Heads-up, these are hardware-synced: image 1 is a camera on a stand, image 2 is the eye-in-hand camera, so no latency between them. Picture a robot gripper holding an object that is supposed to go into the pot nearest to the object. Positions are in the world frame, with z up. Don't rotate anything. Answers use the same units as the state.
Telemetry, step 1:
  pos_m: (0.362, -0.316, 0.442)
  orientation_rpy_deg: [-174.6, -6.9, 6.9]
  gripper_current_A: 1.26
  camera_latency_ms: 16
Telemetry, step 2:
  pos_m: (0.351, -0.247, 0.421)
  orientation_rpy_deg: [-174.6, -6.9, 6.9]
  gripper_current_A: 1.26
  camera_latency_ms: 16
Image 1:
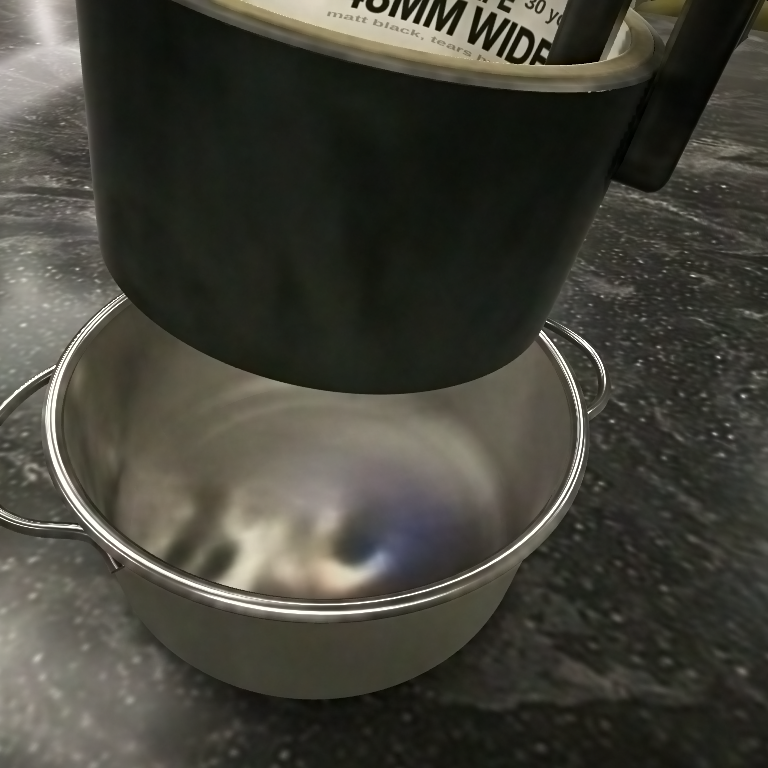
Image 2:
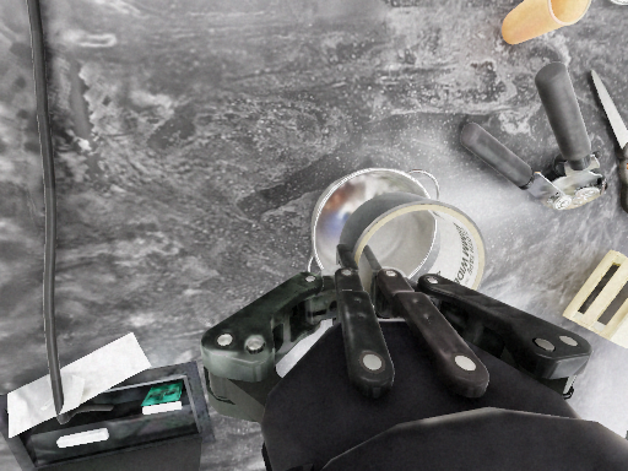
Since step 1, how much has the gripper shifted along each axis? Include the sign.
(-0.011, 0.069, -0.021)
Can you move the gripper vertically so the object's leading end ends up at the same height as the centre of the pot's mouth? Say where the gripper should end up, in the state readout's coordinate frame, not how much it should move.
(0.351, -0.247, 0.385)
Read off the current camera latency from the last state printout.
16 ms
